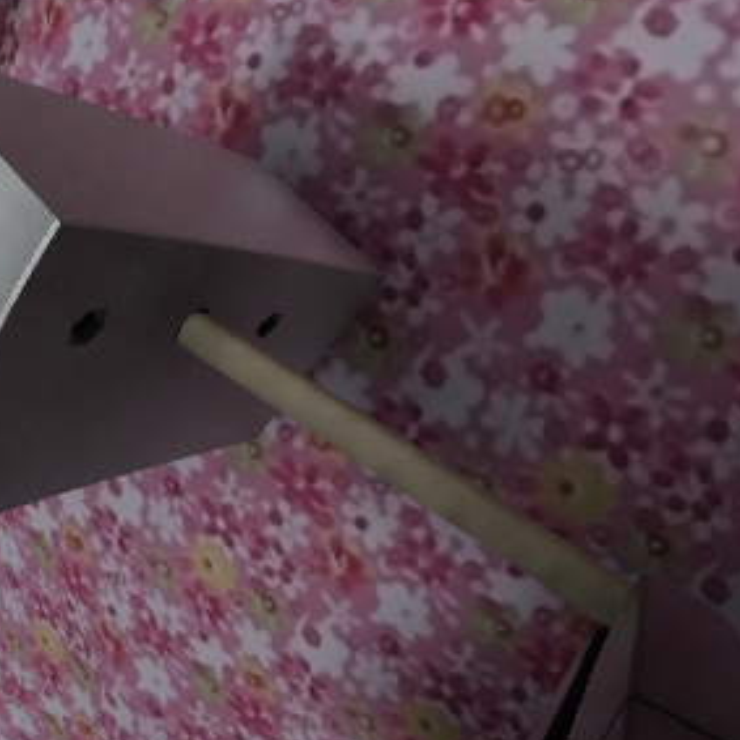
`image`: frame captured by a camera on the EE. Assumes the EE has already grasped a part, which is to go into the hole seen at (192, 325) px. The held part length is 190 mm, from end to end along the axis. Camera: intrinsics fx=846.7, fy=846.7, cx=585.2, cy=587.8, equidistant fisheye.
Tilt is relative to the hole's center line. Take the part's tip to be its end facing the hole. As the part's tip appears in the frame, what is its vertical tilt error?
Tip tilted down
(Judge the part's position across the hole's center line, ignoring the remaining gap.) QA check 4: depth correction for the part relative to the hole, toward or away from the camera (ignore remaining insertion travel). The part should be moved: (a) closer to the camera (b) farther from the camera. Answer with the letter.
b
